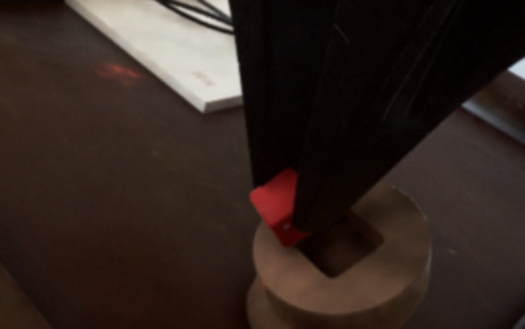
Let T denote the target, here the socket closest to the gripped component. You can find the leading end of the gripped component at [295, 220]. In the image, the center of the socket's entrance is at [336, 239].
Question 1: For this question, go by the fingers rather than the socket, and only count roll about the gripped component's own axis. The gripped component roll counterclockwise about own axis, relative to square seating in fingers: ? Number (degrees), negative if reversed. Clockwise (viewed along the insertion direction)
-11
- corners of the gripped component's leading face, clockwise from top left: [264, 218], [304, 191], [329, 223], [285, 251]
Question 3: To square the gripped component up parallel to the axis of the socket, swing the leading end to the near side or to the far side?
near side
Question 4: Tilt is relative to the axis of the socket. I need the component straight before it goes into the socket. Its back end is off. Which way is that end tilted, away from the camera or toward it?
Toward the camera.
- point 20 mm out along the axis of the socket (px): [327, 191]
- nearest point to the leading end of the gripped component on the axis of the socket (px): [335, 235]
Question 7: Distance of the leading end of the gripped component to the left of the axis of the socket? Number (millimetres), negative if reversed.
9.7
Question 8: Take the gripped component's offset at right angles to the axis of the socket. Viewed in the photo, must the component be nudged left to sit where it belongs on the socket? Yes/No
No
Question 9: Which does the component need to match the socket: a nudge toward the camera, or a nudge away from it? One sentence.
It needs a nudge toward the camera.
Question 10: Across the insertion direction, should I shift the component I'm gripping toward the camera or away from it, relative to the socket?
I should shift it toward the camera.
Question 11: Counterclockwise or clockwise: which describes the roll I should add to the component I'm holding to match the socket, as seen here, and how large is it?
Counterclockwise, 10°.
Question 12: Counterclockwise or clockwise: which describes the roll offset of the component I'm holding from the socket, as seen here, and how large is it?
Clockwise, 10°.
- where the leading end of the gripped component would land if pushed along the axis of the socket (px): [296, 224]
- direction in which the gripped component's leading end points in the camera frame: [0.47, 0.44, 0.77]
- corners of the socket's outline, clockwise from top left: [287, 239], [341, 201], [389, 239], [331, 281]
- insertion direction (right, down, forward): [0.33, 0.57, 0.75]
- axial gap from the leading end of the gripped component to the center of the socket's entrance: 1.7 mm
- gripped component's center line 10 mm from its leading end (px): [284, 202]
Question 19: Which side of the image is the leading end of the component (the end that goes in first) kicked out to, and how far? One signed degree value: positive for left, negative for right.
-9°
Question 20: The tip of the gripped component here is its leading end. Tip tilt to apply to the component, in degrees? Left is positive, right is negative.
+9°
